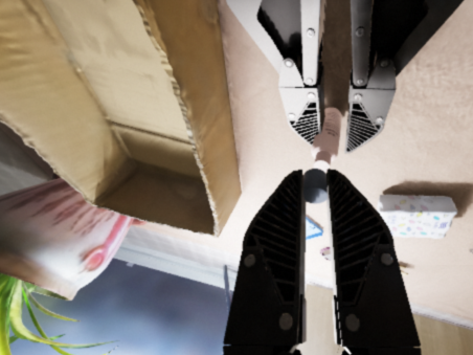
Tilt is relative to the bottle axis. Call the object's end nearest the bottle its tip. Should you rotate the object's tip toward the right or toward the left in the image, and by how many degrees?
Toward the right, 10°
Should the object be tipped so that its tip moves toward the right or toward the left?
Its tip should move toward the right.
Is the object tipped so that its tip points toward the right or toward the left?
Its tip points toward the left.
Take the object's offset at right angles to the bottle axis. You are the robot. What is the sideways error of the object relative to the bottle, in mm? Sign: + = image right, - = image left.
-2.9 mm
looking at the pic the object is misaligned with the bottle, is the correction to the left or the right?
to the right
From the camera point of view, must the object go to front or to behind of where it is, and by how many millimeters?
To behind, 7.6 mm
